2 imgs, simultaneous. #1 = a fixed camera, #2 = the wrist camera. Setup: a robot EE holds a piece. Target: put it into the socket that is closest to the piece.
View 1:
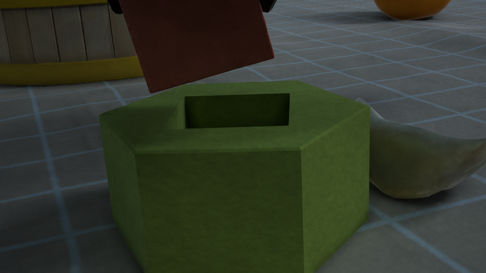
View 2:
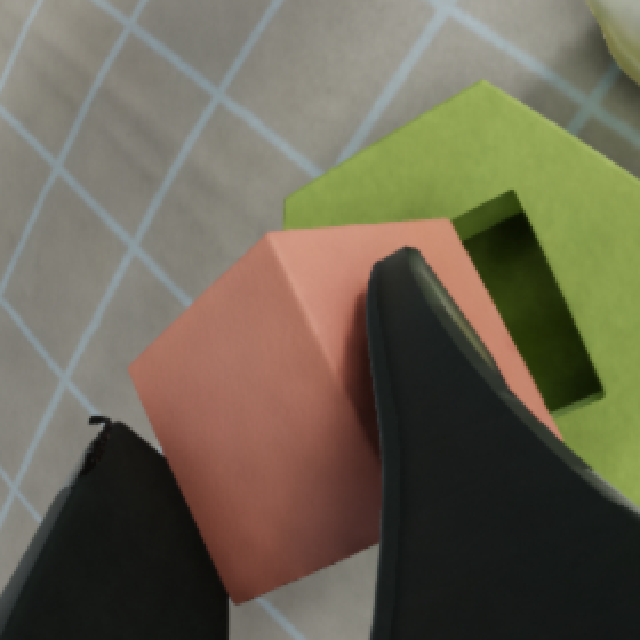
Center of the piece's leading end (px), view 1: (215, 66)
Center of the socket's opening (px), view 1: (231, 109)
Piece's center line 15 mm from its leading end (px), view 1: (200, 16)
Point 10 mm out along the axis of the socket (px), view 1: (229, 77)
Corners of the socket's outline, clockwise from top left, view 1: (184, 96), (289, 92), (288, 125), (161, 129)
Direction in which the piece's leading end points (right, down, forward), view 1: [0.28, 0.92, 0.27]
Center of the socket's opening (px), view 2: (463, 336)
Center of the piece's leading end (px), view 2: (421, 380)
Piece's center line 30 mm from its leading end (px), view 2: (273, 428)
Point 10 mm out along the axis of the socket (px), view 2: (440, 341)
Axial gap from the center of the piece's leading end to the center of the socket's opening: 15 mm
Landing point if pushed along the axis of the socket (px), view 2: (457, 368)
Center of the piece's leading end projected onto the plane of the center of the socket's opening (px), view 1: (218, 114)

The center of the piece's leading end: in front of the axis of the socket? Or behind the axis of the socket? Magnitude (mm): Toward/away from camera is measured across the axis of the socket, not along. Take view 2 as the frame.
Behind, 3 mm

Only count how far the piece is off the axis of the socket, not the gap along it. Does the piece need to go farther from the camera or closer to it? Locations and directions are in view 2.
Closer to the camera, by 3 mm.

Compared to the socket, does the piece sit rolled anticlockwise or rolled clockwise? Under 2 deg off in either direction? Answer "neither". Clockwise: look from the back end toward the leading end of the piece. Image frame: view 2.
Anticlockwise

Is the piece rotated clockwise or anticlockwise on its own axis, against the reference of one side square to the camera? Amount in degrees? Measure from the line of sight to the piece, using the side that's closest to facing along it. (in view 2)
Anticlockwise, 11 deg

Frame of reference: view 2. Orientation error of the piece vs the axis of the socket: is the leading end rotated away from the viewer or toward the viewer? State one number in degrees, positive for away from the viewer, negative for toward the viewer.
-13

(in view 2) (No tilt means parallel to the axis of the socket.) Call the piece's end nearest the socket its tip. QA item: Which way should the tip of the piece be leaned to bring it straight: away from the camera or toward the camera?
The tip should be leaned 13° away from the camera.

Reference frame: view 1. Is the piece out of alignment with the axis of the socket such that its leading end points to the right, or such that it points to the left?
Right

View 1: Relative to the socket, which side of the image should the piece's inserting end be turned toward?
Left

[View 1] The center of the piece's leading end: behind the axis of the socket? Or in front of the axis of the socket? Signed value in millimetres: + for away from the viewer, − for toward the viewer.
-4
